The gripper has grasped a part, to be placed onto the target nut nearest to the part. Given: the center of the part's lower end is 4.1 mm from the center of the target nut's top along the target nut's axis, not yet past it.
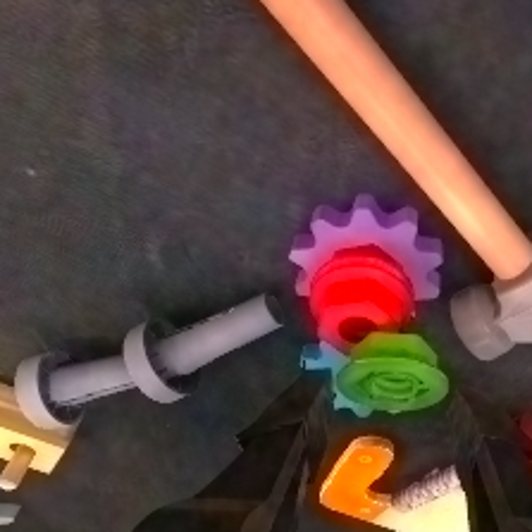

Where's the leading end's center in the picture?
(394, 352)
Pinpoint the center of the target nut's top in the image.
(358, 331)
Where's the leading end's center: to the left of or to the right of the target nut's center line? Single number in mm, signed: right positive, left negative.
12.0
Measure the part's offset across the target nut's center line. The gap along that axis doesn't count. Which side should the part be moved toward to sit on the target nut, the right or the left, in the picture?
left
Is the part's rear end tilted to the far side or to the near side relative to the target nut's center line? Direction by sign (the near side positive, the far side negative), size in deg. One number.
-11
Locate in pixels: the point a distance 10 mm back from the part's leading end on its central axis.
(392, 381)
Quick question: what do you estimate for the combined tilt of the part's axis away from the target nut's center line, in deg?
11°
